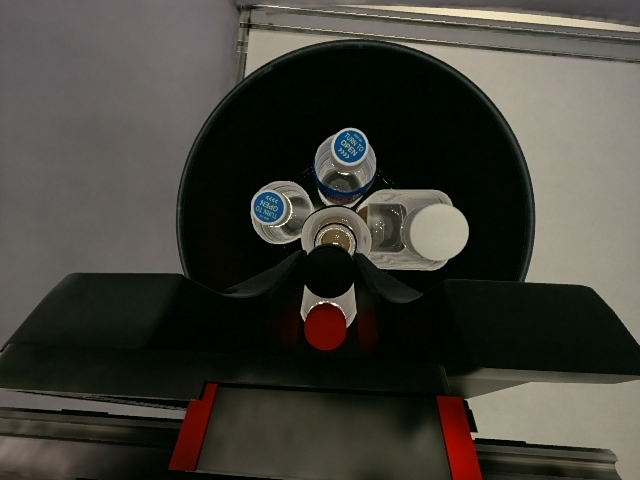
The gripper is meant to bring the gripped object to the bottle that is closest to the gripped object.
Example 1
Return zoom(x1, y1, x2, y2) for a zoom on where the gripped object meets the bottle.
zoom(260, 190, 400, 330)
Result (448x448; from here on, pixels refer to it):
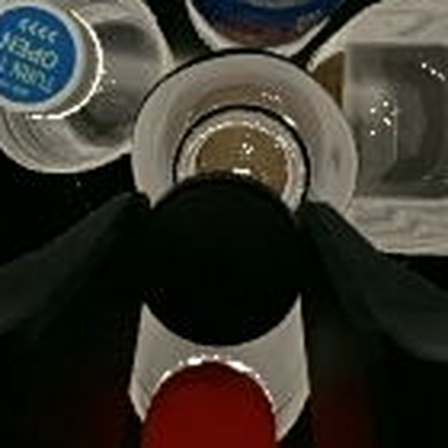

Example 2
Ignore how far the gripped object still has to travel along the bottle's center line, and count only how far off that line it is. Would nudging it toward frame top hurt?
No

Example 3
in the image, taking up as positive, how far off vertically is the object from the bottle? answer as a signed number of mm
-12.1 mm
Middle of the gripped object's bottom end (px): (220, 251)
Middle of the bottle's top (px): (240, 177)
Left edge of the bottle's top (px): (180, 177)
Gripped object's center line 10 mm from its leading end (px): (219, 263)
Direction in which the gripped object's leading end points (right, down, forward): [0.07, -0.09, 0.99]
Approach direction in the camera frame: [0.07, -0.06, 1.00]

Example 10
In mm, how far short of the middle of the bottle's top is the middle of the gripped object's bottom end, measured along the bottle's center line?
Can't tell exactly when looking along the axis: roughly 12 to 29 mm. A look from the side would settle it.
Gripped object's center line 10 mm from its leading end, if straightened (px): (218, 261)
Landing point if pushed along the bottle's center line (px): (224, 235)
